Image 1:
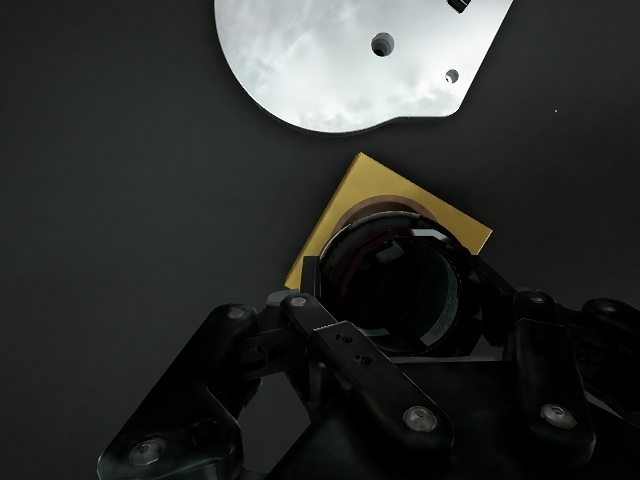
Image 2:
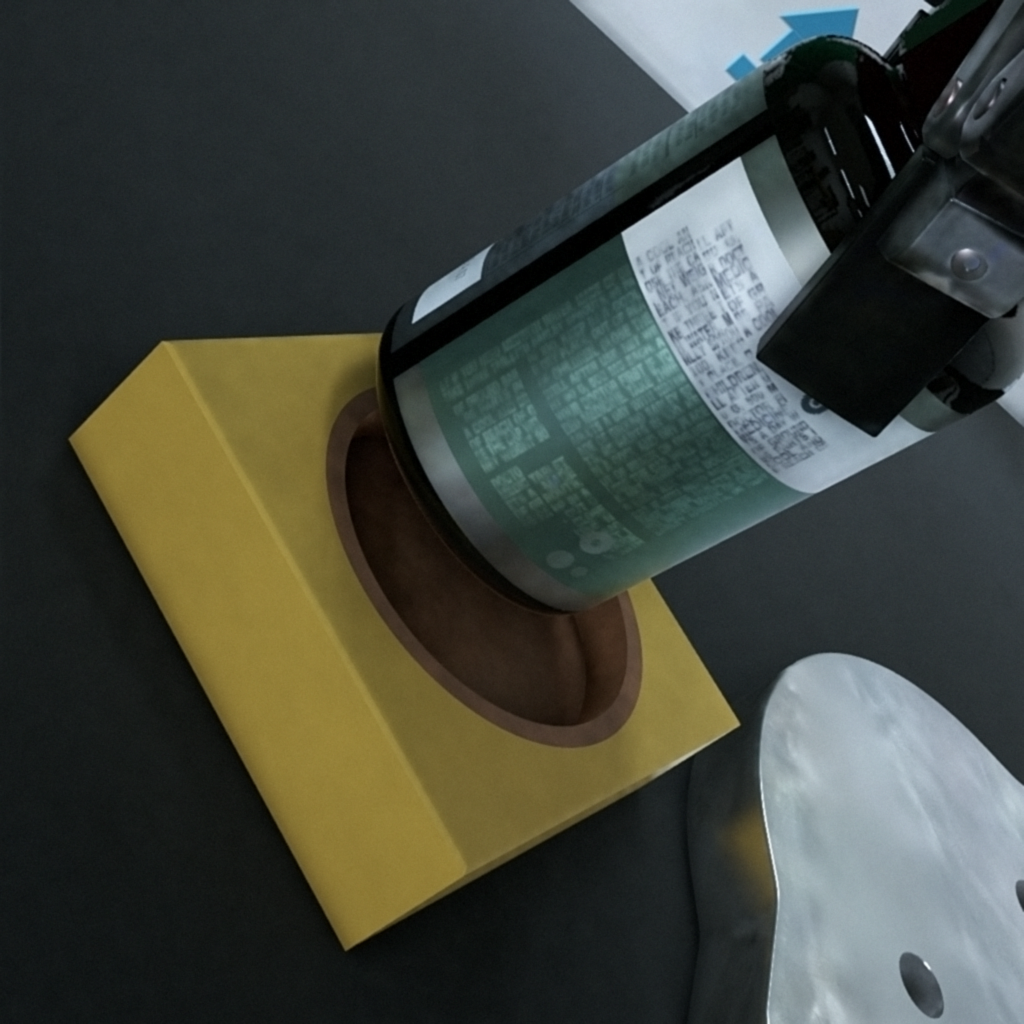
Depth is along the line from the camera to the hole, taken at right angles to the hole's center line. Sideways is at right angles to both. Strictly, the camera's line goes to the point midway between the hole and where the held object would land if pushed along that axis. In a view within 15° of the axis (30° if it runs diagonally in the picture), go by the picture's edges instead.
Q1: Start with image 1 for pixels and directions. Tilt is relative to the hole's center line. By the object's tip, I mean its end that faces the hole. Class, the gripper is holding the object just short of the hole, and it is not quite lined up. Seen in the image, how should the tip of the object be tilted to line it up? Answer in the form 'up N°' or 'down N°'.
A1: up 8°

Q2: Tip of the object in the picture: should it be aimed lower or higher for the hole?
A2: higher

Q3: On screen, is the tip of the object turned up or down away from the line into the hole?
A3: down

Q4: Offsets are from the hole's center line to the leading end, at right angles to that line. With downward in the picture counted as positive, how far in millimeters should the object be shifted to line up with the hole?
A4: -11.0 mm

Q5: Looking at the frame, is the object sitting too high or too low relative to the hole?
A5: Too low

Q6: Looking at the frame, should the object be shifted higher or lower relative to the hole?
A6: Higher

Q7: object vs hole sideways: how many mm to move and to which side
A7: 13.2 mm, right
